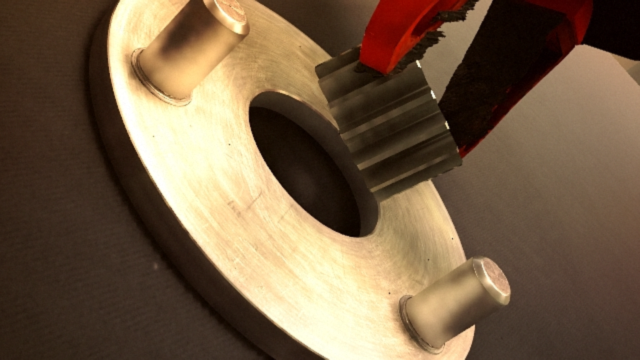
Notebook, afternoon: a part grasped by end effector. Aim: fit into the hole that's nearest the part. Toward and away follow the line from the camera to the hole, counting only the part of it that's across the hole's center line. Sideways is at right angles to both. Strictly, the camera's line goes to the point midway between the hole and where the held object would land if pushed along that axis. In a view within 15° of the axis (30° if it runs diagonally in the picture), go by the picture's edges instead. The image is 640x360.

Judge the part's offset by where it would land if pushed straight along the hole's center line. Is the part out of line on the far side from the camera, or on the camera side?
On the far side from the camera, 1 mm.
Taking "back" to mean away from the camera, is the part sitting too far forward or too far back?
too far back
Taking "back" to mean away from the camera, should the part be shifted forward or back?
forward
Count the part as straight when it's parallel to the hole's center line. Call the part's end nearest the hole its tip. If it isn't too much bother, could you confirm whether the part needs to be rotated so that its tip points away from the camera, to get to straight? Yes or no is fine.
Yes
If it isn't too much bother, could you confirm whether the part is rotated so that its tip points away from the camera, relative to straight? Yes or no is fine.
No
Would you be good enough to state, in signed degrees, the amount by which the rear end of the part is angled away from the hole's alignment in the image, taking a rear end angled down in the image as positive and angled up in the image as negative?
+15°
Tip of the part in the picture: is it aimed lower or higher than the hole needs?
higher
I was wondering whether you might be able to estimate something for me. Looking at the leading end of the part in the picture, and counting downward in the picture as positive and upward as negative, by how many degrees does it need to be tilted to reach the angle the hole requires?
+15°
